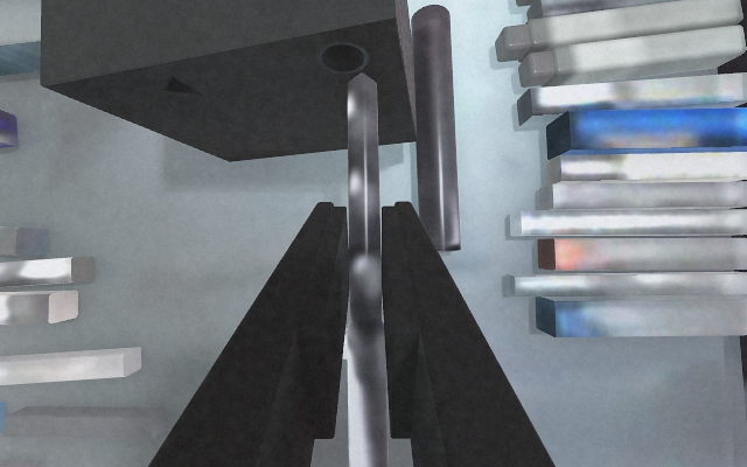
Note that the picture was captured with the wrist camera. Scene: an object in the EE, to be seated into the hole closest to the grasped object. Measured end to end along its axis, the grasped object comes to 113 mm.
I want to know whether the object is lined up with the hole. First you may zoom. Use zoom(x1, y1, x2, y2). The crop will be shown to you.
zoom(280, 0, 490, 210)
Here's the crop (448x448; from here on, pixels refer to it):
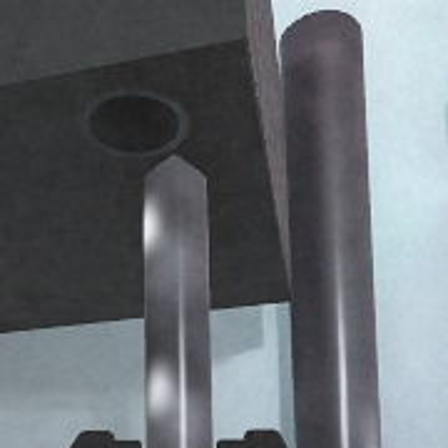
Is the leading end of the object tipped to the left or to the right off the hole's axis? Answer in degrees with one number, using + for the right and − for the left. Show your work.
Leading end at [174, 157]
30 mm back along its center line: [178, 391]
If it were straight, that would be at [183, 392]
The difference has a component of 5.0 px to the left
At about 8.06 px/mm, that's 5.0 / 8.06 = 0.6 mm
Its back end leans asin(0.6 / 30) = 1° that way, so its leading end points to the right
Final answer: 1
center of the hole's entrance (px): [134, 125]
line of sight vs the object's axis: 58 degrees
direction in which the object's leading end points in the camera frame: [-0.02, -1.00, 0.05]
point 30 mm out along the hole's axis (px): [142, 362]
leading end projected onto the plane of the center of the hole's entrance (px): [173, 128]
